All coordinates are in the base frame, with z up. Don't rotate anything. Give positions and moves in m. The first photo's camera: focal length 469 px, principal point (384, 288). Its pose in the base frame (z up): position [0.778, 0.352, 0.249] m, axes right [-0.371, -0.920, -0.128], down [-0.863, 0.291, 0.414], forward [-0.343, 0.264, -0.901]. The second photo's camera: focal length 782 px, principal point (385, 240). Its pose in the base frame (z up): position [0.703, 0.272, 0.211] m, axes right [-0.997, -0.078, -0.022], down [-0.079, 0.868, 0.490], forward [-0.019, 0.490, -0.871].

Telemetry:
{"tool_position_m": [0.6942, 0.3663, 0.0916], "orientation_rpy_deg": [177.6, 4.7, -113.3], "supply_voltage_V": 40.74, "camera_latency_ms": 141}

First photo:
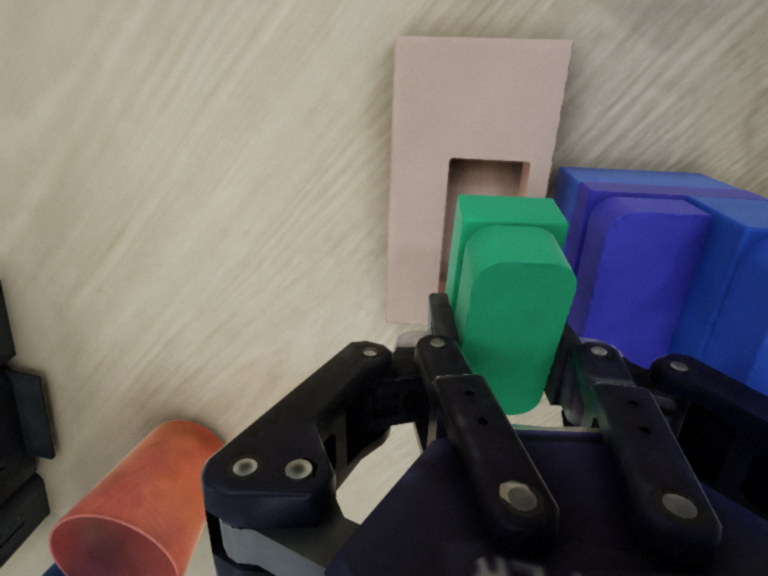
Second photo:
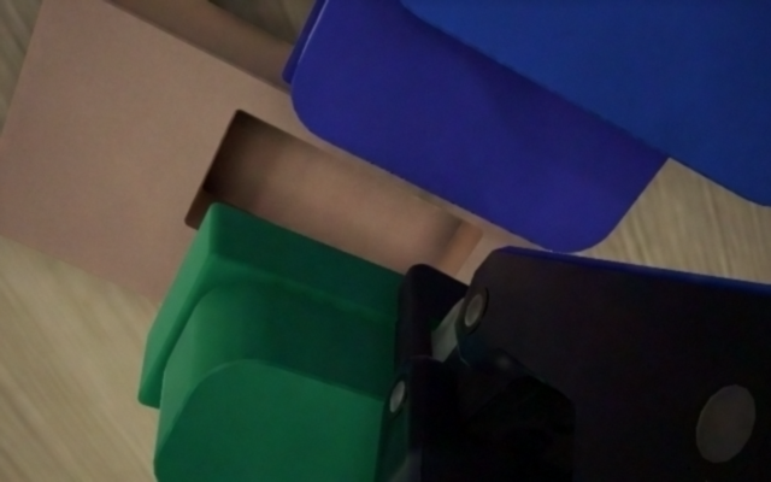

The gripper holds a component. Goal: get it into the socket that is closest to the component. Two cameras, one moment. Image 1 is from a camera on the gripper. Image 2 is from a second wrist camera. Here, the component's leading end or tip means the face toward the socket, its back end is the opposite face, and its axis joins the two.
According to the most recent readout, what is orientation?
[177.6, 4.7, -113.3]

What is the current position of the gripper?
[0.6942, 0.3663, 0.0916]

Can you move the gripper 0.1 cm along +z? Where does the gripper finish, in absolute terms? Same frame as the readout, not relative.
[0.6942, 0.3663, 0.0926]
